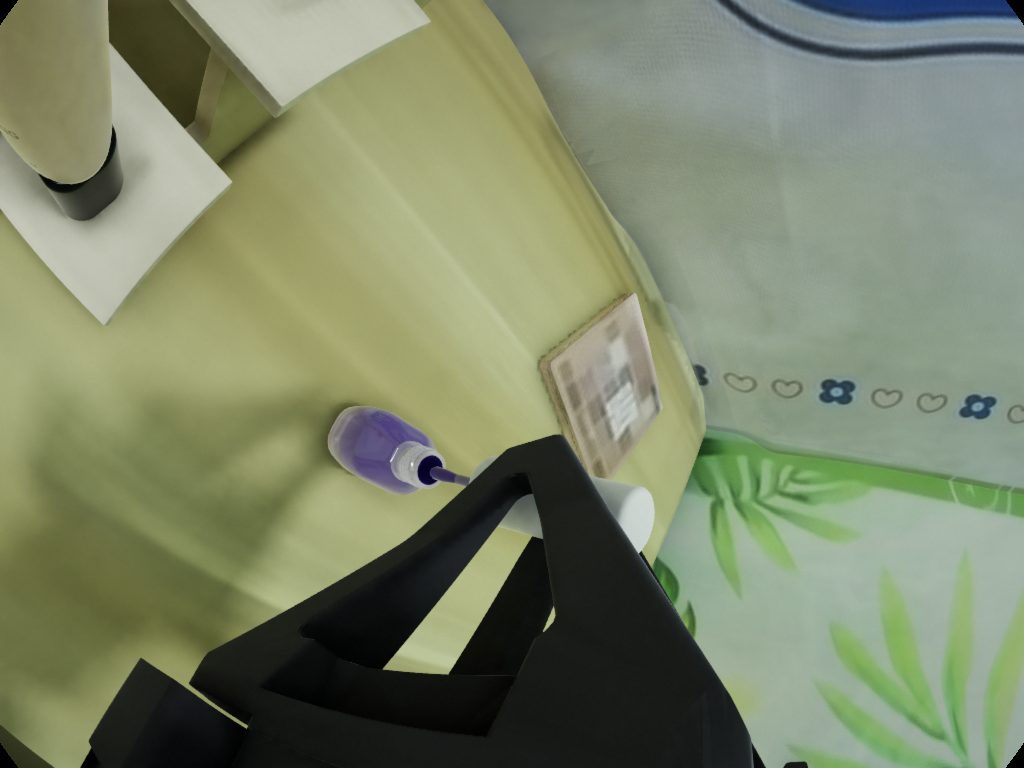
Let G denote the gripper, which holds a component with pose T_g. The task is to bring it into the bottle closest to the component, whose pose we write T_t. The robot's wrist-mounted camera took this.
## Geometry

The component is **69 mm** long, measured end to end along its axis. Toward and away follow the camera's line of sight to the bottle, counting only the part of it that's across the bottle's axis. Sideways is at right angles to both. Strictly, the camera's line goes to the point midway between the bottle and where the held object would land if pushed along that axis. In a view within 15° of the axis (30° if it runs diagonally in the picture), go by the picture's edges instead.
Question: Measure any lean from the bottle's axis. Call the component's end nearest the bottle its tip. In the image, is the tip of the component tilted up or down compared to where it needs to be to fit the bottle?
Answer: down

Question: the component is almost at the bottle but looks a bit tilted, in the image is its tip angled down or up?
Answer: its tip is angled down.

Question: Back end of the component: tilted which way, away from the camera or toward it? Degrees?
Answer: Toward the camera, 3°

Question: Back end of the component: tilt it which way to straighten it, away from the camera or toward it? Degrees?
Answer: Away from the camera, 3°

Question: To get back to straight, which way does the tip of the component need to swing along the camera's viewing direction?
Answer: Toward the camera
